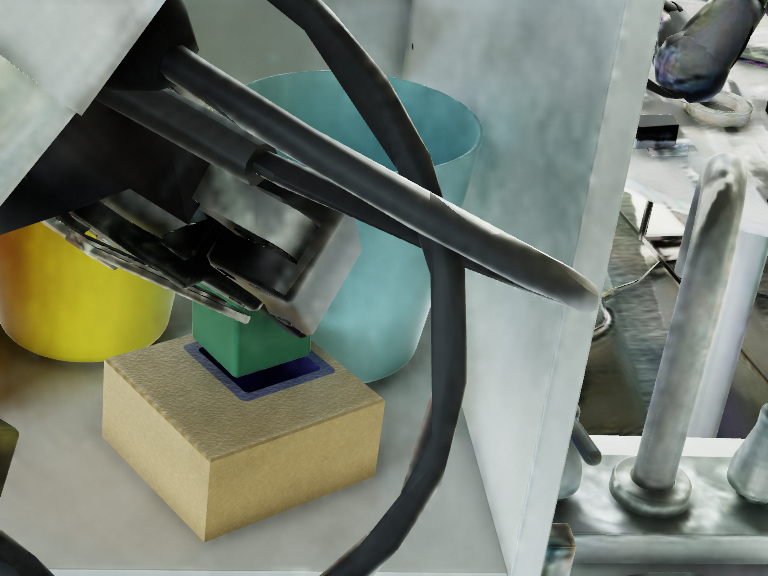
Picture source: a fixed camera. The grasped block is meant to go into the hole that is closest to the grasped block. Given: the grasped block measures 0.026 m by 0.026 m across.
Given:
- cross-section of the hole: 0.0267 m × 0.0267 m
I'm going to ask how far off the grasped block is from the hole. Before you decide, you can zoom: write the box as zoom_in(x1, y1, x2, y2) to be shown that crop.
zoom_in(150, 230, 430, 510)
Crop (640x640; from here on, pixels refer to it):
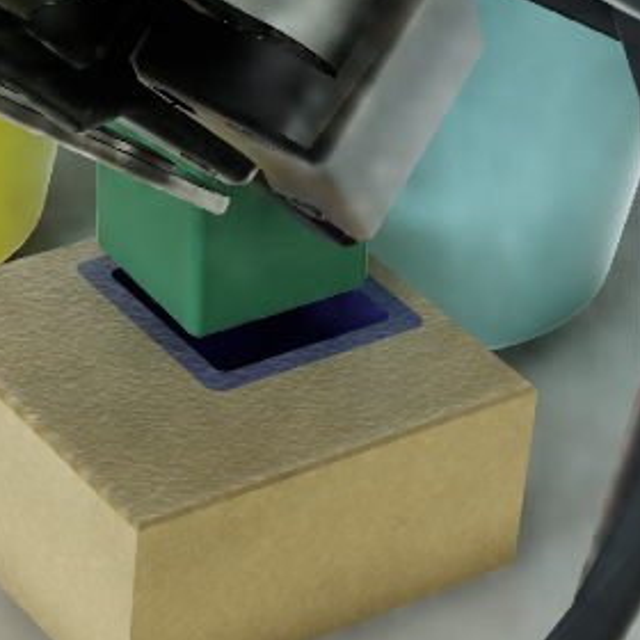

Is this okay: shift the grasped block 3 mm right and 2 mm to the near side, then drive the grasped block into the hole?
No. Swing the grasped block's top 3° right, pivoting on its bottom. Roll it 3° counterclockwise, as seen from its top. Then make that move, and guide it straight in.

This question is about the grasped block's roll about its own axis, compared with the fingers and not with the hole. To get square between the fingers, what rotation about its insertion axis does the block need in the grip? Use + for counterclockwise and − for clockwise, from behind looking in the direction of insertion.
18°

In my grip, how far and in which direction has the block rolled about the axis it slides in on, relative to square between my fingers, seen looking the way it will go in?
18° clockwise

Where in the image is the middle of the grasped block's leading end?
(230, 266)

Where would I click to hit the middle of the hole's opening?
(249, 294)

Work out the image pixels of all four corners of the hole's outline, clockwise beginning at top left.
(106, 271), (275, 220), (393, 317), (221, 374)

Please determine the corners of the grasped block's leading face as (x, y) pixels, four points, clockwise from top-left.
(93, 245), (265, 195), (370, 288), (194, 343)

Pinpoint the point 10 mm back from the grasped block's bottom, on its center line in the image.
(232, 200)

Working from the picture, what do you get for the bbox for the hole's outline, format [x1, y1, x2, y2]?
[106, 220, 393, 374]

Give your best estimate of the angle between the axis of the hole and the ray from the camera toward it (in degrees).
57°

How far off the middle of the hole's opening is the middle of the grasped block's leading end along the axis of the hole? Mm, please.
3 mm

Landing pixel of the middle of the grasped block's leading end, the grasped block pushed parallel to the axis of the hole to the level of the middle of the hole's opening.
(229, 286)

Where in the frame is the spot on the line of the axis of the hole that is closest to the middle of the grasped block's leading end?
(251, 274)
